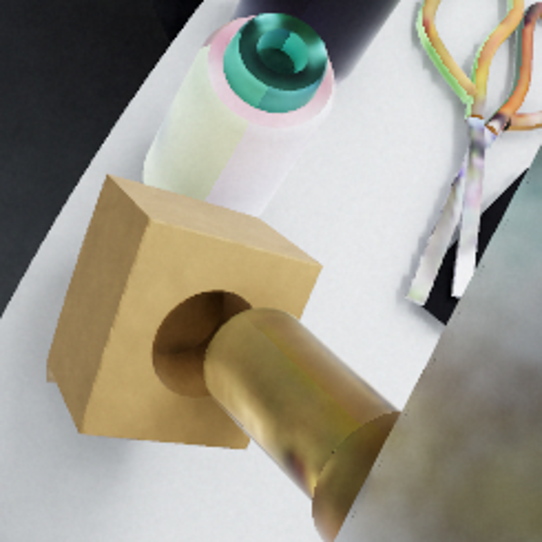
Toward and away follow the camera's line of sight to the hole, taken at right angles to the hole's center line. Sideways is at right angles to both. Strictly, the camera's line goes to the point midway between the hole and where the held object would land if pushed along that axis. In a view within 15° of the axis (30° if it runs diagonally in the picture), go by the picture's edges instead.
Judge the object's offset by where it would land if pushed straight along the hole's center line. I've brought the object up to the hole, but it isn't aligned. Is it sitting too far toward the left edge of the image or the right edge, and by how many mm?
The right edge, 7.7 mm
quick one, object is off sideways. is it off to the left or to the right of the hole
to the right
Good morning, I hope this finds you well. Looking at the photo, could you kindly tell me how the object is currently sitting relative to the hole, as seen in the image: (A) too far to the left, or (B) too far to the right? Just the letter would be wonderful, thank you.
B
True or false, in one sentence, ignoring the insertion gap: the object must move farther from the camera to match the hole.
False, it must not move farther from the camera.
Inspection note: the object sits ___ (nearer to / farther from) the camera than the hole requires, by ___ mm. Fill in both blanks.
Farther from, 8.3 mm
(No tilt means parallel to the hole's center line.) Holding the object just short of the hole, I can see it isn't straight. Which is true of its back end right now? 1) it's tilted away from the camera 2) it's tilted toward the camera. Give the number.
2
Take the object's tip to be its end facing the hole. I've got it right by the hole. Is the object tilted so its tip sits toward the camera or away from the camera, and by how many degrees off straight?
Tip away from the camera, 5°
